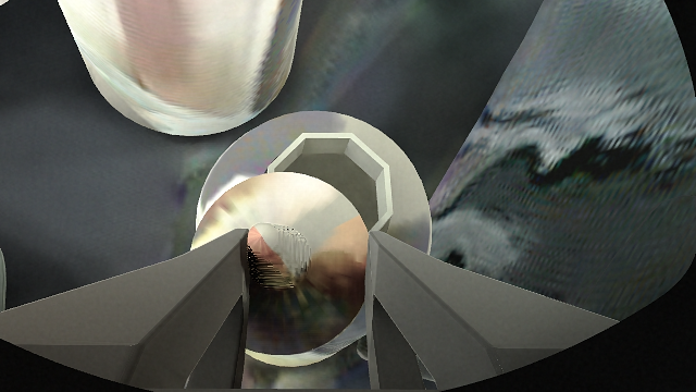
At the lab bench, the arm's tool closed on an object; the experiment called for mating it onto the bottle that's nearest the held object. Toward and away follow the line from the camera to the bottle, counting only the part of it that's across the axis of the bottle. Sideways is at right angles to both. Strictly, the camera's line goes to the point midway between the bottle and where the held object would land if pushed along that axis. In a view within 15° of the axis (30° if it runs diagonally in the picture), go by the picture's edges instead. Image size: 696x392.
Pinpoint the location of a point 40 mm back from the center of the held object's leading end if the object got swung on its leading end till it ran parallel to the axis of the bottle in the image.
(305, 221)
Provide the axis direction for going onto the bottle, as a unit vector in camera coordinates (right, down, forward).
[-0.16, 0.29, 0.94]
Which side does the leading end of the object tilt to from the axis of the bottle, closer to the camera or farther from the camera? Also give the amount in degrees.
farther, 7.3 degrees
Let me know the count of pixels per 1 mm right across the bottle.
4.2
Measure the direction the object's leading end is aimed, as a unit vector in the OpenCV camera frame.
[0.01, 0.23, 0.97]
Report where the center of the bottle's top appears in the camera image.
(331, 190)
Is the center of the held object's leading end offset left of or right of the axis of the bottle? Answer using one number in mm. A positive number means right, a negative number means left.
-2.2
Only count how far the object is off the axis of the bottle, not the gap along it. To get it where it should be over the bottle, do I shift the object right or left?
right
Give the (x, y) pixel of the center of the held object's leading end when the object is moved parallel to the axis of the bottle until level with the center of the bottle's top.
(285, 272)
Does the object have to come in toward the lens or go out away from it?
out
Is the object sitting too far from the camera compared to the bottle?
No
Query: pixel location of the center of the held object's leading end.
(287, 268)
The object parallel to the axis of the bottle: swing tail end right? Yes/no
yes
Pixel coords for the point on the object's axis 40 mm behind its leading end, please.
(262, 237)
